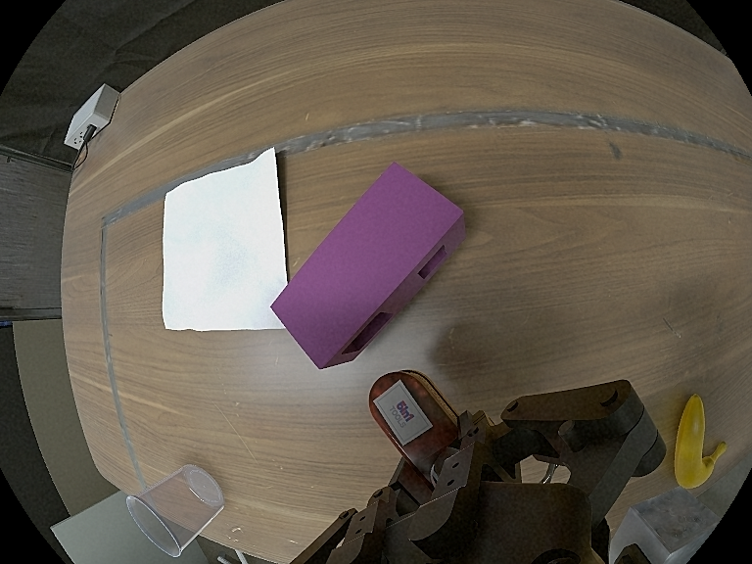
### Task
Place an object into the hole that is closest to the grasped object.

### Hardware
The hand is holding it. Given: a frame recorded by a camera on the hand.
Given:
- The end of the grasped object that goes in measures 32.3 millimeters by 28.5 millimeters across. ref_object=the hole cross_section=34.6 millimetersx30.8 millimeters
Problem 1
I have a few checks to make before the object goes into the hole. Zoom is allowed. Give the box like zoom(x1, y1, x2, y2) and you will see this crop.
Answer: zoom(280, 260, 490, 470)
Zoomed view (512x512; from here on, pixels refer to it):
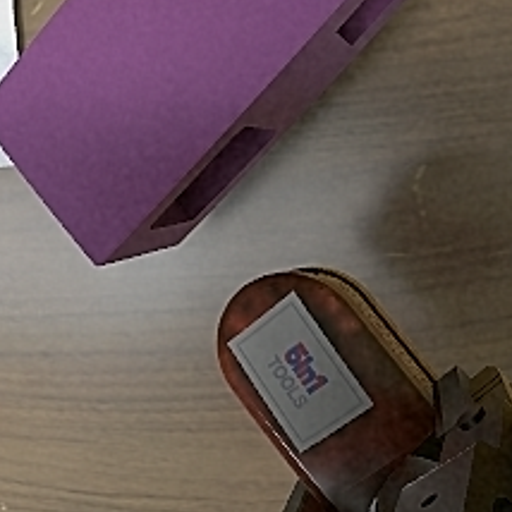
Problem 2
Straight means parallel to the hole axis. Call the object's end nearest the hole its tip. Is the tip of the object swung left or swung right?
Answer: It's swung right.
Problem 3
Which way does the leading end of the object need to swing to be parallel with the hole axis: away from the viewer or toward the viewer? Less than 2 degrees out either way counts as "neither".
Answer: toward
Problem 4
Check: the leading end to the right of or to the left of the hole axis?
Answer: left
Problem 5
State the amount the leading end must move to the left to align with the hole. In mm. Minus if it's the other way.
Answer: -9.7
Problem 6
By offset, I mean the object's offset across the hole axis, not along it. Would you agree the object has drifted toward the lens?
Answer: Yes
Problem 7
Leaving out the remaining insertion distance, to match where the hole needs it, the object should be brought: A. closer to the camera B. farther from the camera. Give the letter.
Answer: B
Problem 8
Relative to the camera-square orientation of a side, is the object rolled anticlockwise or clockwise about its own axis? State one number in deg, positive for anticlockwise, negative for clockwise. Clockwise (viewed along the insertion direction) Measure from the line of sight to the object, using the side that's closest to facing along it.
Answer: 18
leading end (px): (259, 283)
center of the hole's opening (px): (216, 178)
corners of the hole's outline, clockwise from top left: (243, 125), (279, 130), (194, 220), (145, 231)
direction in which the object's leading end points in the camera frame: [-0.60, -0.69, 0.41]
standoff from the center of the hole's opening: 27.3 mm
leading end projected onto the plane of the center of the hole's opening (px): (179, 198)
